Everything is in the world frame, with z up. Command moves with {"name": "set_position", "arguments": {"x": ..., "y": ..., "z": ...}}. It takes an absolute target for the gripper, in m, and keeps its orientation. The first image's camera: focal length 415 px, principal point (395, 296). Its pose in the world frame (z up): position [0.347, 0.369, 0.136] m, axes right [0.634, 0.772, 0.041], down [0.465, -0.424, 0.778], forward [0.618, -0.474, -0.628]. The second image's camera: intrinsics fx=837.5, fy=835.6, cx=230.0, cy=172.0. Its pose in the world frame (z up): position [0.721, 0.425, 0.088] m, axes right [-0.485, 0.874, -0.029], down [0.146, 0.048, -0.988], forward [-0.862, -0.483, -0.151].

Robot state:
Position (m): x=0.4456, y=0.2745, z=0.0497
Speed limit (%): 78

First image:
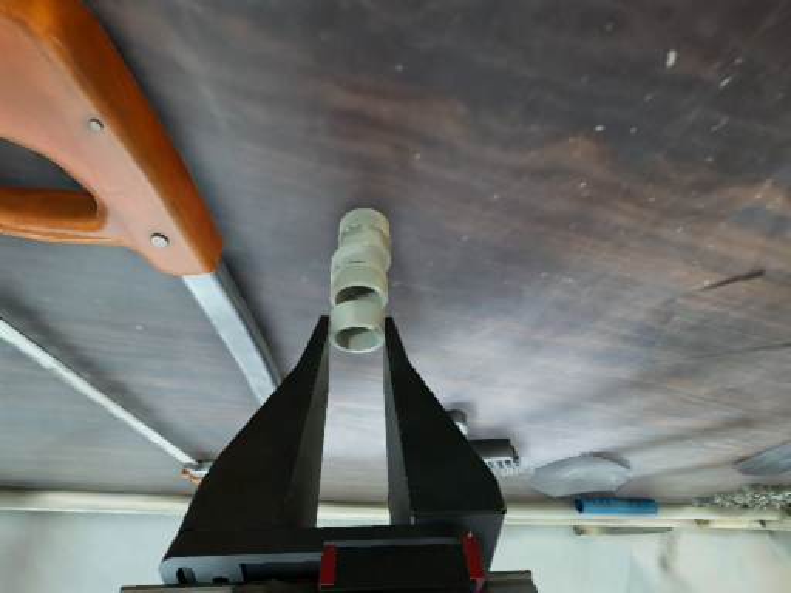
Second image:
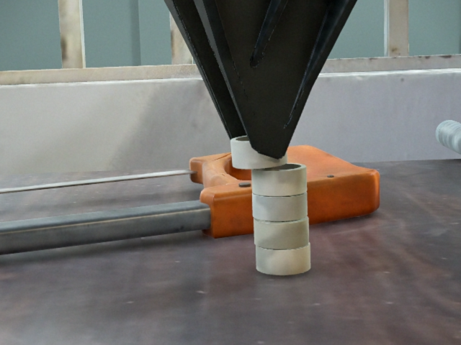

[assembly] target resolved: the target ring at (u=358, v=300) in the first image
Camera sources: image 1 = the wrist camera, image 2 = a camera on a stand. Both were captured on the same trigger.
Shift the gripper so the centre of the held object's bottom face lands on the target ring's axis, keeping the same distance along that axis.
{"name": "set_position", "arguments": {"x": 0.4402, "y": 0.2798, "z": 0.0497}}
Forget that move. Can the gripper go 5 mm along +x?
{"name": "set_position", "arguments": {"x": 0.4506, "y": 0.2745, "z": 0.0497}}
